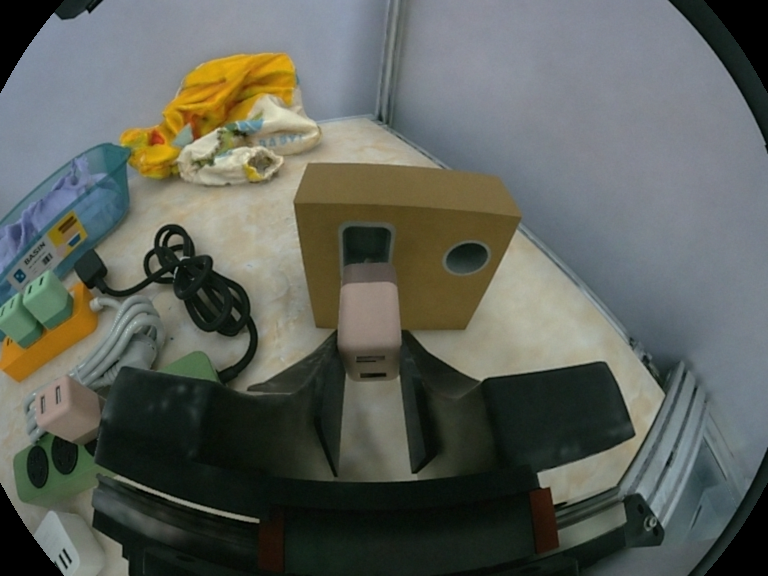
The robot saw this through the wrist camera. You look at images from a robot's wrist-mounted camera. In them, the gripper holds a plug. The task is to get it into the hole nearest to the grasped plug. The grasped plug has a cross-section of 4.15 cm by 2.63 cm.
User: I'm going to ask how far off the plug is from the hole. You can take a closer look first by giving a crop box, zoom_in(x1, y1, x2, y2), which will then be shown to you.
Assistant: zoom_in(300, 200, 510, 410)
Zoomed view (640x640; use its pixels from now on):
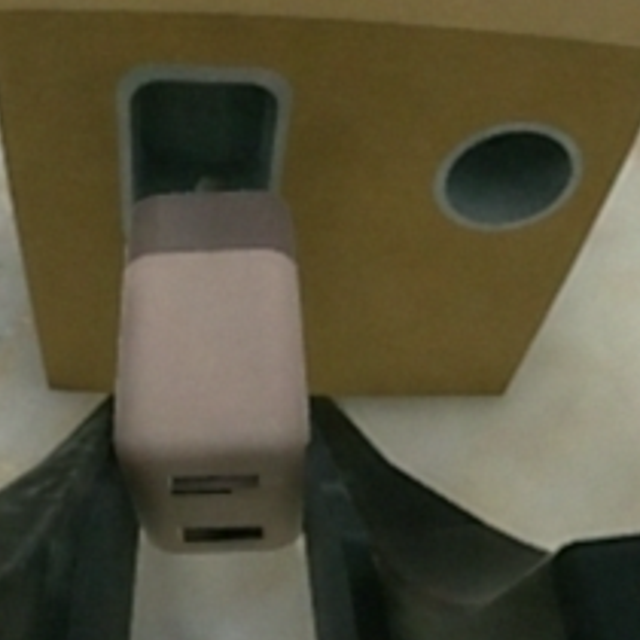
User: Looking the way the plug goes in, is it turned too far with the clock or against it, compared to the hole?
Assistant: Against it
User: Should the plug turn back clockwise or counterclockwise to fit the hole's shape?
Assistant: clockwise
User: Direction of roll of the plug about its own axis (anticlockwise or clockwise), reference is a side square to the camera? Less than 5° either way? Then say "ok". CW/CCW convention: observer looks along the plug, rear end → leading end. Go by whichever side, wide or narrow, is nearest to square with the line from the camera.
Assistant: ok
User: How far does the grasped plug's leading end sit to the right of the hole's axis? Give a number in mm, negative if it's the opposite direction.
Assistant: 2.6
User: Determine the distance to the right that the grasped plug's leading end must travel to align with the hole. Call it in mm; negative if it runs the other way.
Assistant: -2.6
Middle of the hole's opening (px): [201, 166]
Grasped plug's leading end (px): [214, 201]
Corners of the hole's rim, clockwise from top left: [128, 79], [281, 84], [262, 240], [133, 237]
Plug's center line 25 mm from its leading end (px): [215, 309]
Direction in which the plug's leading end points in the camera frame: [-0.04, -0.78, 0.63]
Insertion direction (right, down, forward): [-0.03, -0.77, 0.63]
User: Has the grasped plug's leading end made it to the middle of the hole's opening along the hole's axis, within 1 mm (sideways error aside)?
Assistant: No
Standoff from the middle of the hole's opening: 8.2 mm
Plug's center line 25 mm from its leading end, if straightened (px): [214, 308]
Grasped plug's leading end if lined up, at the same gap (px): [200, 197]
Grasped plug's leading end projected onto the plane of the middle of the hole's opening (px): [214, 170]
